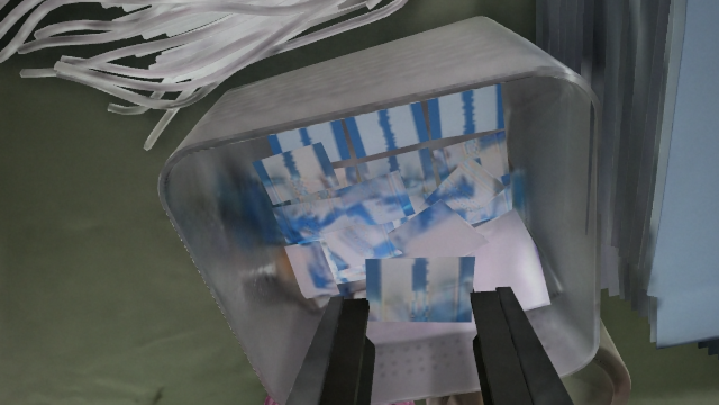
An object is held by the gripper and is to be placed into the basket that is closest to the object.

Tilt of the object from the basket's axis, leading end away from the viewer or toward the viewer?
away

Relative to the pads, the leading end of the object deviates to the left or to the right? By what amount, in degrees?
3° left

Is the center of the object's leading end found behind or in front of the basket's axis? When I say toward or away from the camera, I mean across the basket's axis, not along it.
in front

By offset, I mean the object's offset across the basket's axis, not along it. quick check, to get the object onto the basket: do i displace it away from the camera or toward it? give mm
away from the camera, 18 mm
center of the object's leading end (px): [418, 285]
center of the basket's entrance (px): [402, 283]
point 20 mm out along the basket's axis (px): [407, 327]
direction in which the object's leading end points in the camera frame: [0.02, -0.43, 0.90]
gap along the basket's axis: 21 mm
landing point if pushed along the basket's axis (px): [413, 241]
